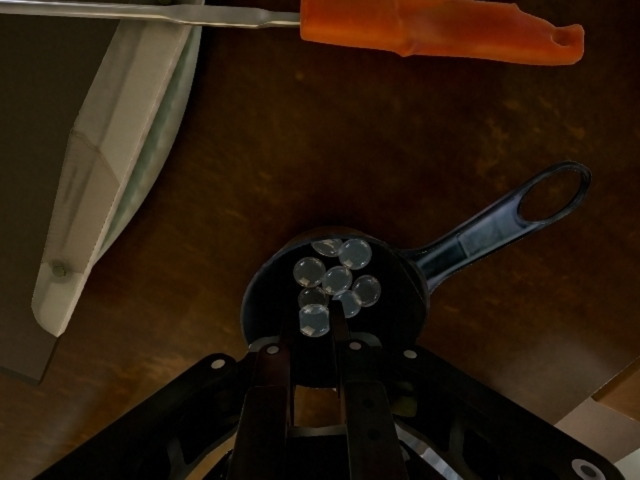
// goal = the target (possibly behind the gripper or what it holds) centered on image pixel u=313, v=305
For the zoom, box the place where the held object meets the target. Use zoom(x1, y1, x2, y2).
zoom(290, 260, 390, 360)
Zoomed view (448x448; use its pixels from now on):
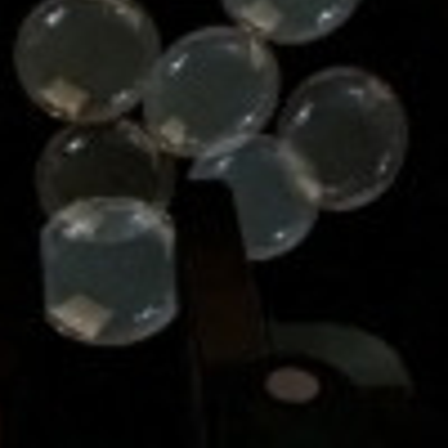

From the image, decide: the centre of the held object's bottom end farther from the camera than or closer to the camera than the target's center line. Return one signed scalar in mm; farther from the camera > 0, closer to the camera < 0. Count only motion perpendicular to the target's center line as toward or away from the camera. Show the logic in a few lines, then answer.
Leading end at [110, 252], target at [106, 203]
Gap along the axis ≈ 16.8 mm
Pushed straight on, it lands at [106, 172]
Its miss has a component of 31.0 px closer to the camera
Scale that way ≈ 6.43 px/mm
Offset = 31.0 / 6.43 = 4.8 mm
So: -4.8

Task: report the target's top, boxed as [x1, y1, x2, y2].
[63, 167, 149, 239]

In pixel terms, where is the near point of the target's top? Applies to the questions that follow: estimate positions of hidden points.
[105, 166]

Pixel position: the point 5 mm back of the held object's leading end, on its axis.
[110, 279]

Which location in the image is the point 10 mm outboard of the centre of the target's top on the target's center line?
[109, 250]

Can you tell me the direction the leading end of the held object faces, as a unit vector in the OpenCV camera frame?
[-0.03, -0.36, 0.93]

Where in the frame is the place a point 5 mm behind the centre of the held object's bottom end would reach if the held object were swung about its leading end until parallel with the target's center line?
[111, 279]
